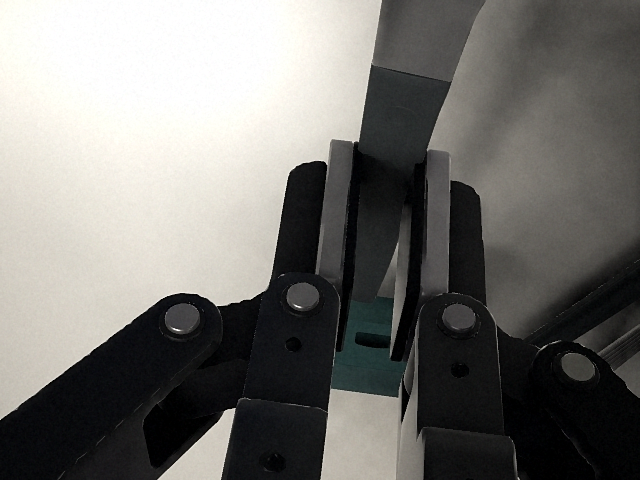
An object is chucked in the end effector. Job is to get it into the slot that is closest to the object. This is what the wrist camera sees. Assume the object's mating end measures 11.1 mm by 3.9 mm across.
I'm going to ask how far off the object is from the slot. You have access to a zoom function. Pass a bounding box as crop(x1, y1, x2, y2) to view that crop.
crop(280, 240, 400, 360)
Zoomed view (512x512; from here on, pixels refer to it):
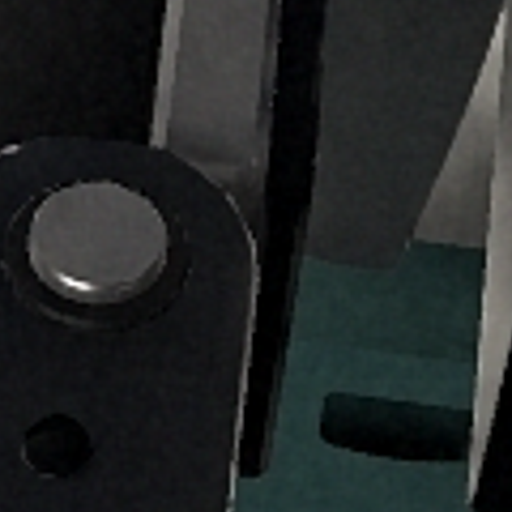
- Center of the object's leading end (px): (331, 244)
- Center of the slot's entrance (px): (399, 430)
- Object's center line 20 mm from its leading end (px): (356, 142)
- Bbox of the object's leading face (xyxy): [261, 206, 401, 278]
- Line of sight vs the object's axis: 19 deg
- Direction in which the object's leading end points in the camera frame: [-0.04, 0.39, 0.92]
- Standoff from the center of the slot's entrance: 20.0 mm
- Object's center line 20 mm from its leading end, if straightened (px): (355, 142)
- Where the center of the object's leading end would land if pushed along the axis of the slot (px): (310, 331)

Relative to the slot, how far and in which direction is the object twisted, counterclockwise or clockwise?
It's twisted 6° clockwise.

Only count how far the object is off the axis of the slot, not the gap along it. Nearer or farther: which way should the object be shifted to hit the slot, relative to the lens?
Nearer

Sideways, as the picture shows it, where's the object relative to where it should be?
Too far left

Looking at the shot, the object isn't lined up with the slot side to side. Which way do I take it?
Right
